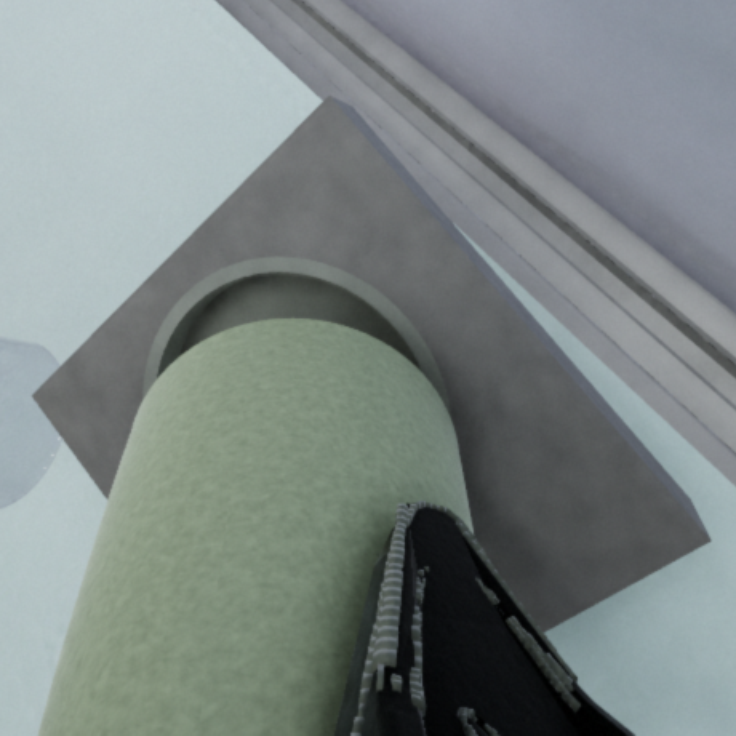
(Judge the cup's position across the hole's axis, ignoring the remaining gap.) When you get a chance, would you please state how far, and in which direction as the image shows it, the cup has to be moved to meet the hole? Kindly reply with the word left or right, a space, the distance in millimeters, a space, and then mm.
left 8.7 mm
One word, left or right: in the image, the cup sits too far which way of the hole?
right
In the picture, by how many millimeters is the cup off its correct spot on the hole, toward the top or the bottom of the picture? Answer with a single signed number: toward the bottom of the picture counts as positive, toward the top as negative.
+6.4 mm
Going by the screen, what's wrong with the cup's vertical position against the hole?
It's low
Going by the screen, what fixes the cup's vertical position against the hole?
Bring it higher
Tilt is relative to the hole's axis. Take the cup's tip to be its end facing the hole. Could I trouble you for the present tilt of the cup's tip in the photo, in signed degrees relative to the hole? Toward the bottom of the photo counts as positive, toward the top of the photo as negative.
-9°
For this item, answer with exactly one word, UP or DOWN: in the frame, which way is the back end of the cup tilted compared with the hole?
DOWN
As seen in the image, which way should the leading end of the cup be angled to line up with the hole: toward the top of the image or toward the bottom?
bottom
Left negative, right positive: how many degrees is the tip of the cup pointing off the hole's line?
-18°
